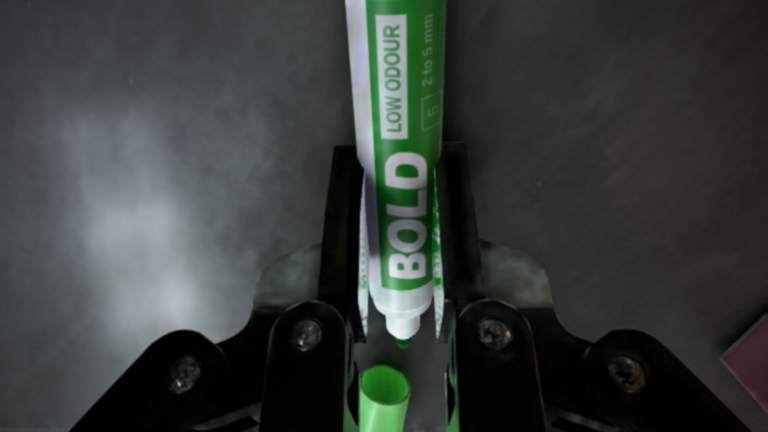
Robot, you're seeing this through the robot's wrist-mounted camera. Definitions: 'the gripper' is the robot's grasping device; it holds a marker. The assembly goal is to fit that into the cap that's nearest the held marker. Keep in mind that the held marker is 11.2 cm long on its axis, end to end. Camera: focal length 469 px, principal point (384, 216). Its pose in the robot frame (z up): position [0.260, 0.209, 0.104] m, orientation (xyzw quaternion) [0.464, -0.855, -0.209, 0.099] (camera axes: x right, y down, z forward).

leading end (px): (403, 346)
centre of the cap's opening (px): (385, 384)
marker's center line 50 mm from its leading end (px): (400, 198)
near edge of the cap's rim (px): (380, 402)
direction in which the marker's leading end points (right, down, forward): [0.04, 0.83, 0.56]
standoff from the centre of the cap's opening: 12.3 mm
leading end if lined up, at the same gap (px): (393, 353)
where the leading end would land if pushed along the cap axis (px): (395, 377)
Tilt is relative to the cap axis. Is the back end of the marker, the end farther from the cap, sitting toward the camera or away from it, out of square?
Toward the camera
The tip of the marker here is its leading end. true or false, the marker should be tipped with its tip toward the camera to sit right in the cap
true
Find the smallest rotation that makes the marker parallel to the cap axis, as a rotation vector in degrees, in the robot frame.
[5, 5, -13]
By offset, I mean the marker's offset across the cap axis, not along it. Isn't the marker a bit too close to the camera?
No
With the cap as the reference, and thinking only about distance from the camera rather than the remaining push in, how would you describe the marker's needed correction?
Closer to the camera
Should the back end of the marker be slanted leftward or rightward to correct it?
It should be slanted rightward.
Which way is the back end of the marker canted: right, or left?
It's canted left.
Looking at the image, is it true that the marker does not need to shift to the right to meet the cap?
Yes
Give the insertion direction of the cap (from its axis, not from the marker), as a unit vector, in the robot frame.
[-0.72, 0.69, 0.00]
